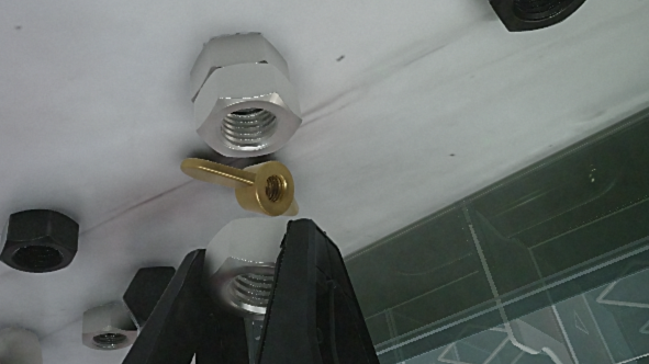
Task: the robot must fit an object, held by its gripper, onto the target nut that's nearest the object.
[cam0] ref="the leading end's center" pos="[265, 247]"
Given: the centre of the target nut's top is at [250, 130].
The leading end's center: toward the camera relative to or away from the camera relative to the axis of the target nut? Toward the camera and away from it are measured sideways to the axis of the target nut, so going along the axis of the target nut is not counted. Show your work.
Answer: Leading end at [265, 247], target nut at [250, 130]
Gap along the axis ≈ 29.3 mm
Pushed straight on, it lands at [251, 145]
Its miss has a component of 15.4 px away from the camera
Scale that way ≈ 2.44 px/mm
Offset = 15.4 / 2.44 = 6.3 mm
So: away
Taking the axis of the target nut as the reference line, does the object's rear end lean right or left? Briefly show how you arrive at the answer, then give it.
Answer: Leading end at [265, 247]
10 mm back along its center line: [261, 286]
If it were straight, that would be at [270, 288]
The difference has a component of 8.4 px left
At about 4.63 px/mm, that's 8.4 / 4.63 = 1.8 mm
Its rear end leans asin(1.8 / 10) = 10° that way, so its leading end points right
So: left
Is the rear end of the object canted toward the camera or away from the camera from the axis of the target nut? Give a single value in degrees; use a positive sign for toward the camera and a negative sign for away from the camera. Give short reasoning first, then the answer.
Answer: Leading end at [265, 247]
10 mm back along its center line: [261, 286]
If it were straight, that would be at [270, 288]
The difference has a component of 2.5 px toward the camera
At about 1.99 px/mm, that's 2.5 / 1.99 = 1.3 mm
Its rear end leans asin(1.3 / 10) = 7° that way, so its leading end points away from the camera
So: 7
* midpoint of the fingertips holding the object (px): [260, 254]
